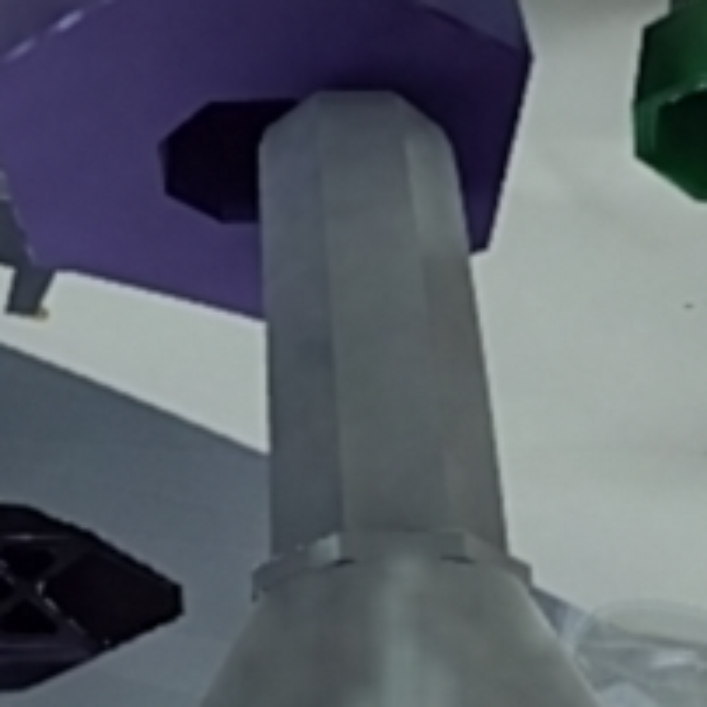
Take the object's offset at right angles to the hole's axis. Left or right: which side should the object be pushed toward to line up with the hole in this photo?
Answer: left

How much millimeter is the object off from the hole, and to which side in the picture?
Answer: 12.0 mm to the right

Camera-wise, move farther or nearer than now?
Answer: Farther

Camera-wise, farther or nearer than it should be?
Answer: Nearer

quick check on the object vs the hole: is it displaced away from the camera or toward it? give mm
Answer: toward the camera, 2.8 mm
